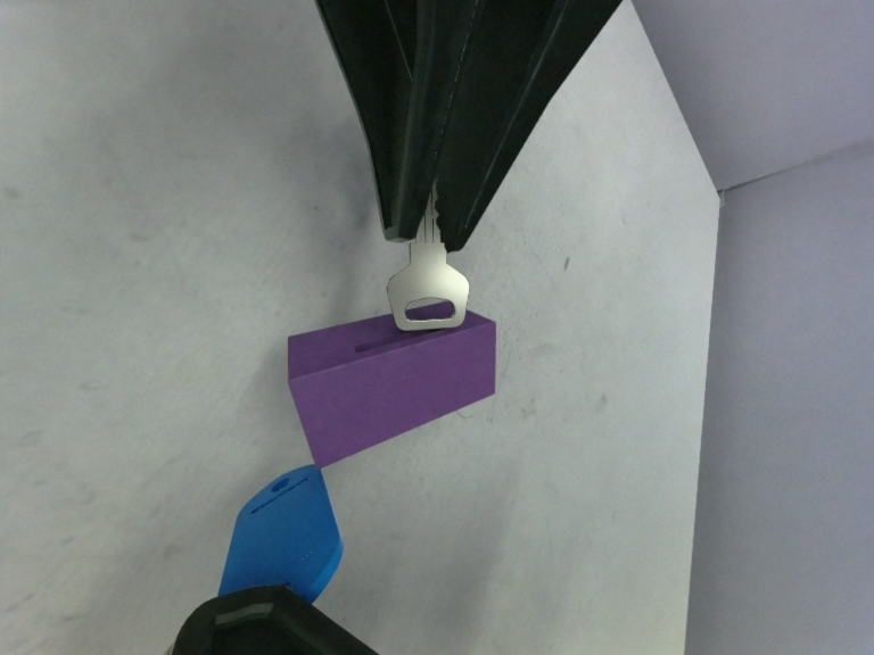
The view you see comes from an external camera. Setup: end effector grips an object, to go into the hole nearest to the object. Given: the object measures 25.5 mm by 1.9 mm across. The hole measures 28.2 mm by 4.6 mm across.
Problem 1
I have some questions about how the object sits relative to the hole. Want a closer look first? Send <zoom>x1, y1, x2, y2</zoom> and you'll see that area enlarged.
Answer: <zoom>260, 160, 540, 440</zoom>
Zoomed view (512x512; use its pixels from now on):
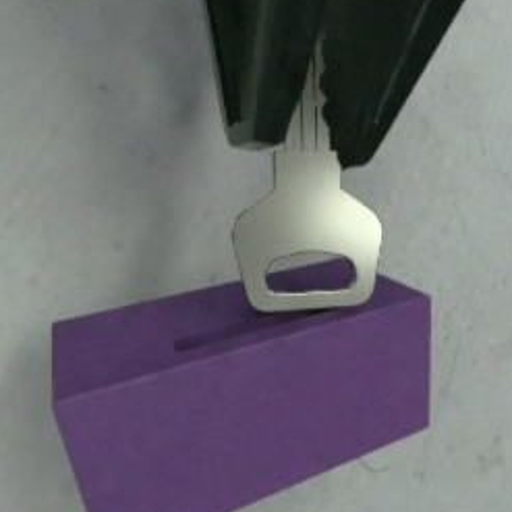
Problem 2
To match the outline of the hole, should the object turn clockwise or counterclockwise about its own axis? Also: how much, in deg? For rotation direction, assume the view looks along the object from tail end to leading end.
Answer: 12° counterclockwise
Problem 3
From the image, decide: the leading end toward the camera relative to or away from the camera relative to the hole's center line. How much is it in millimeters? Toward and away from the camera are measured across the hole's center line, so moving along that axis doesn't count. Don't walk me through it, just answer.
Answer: 1.0 mm away
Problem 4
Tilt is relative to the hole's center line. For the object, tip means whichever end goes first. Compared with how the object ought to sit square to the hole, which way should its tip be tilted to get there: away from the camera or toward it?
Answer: Away from the camera
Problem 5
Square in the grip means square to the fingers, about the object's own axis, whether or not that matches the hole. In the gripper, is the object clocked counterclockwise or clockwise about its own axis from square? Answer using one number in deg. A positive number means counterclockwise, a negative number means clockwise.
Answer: -15
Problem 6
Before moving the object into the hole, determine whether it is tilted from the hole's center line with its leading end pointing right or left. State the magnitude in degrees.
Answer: 4° left
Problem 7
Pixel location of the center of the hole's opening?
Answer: (258,324)
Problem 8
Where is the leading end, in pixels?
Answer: (311,308)
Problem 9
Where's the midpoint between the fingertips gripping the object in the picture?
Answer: (325,142)
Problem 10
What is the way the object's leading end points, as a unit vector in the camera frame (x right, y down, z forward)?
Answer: [0.03, 0.99, 0.15]
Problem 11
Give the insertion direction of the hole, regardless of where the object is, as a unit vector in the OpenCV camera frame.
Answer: [0.07, 0.92, 0.37]
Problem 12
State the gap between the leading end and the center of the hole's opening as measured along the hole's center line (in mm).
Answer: 1.3
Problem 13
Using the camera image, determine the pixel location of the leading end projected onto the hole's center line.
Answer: (257,317)
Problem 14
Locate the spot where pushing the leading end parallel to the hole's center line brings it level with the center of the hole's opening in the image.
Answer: (312,315)
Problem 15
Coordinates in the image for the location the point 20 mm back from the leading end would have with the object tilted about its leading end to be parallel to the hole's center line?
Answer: (301,187)
